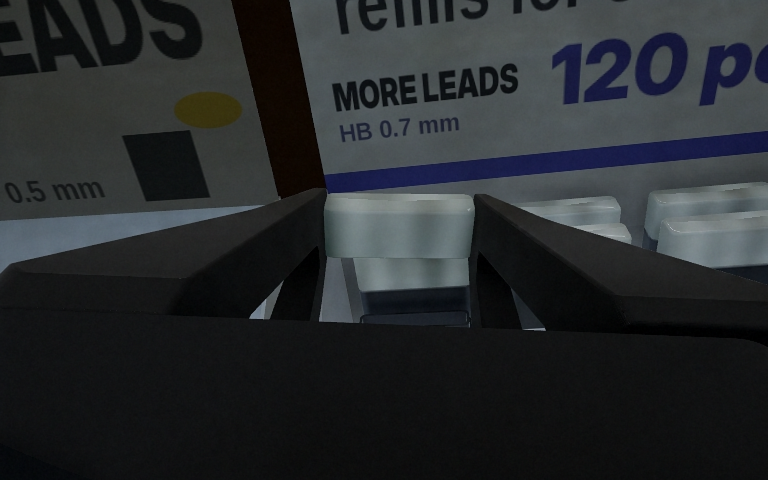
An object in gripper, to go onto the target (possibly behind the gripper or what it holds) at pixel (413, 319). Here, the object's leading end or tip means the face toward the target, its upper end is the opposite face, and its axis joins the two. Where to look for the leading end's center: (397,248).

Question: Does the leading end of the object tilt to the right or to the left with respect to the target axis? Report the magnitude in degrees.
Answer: 7.2 degrees left

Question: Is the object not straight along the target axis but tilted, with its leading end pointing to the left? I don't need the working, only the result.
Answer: Yes

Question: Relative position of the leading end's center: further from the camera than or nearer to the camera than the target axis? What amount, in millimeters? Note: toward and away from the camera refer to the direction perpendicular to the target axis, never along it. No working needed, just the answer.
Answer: 15.3 mm nearer

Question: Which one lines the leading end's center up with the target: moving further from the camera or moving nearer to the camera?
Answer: Further

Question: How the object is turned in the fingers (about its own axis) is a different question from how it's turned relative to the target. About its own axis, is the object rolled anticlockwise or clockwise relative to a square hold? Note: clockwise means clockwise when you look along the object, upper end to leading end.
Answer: Anticlockwise

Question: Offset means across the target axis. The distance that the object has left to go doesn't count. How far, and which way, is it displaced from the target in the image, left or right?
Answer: 1.9 mm left

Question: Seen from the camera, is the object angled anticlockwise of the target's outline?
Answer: Yes

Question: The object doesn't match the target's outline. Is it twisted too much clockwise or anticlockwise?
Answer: anticlockwise

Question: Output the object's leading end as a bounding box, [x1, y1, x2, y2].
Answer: [323, 238, 472, 259]

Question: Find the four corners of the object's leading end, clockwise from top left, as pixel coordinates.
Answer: (326,238), (467,239), (472,259), (323,258)

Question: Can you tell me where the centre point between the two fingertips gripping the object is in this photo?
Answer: (399,218)

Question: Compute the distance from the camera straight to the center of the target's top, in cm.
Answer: 16.3 cm

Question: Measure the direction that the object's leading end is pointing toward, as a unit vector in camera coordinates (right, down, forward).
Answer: [-0.01, 0.84, 0.54]

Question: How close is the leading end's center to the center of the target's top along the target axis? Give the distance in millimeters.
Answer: 34.4 mm

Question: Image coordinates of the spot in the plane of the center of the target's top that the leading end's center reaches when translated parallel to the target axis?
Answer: (411,360)

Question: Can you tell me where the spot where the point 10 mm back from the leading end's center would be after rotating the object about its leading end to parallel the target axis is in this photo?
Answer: (392,209)
